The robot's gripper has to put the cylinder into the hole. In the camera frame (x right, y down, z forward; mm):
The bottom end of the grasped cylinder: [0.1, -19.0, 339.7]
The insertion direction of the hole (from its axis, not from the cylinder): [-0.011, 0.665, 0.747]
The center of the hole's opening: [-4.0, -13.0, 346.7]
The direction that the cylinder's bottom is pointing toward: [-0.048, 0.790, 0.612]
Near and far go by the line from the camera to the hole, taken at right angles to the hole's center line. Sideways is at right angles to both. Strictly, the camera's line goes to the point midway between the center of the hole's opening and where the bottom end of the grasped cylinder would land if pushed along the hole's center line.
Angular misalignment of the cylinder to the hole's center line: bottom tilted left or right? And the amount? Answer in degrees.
left, 2.0°

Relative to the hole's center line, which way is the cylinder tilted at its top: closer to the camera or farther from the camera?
farther

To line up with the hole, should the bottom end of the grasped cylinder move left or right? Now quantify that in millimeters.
left, 4.0 mm
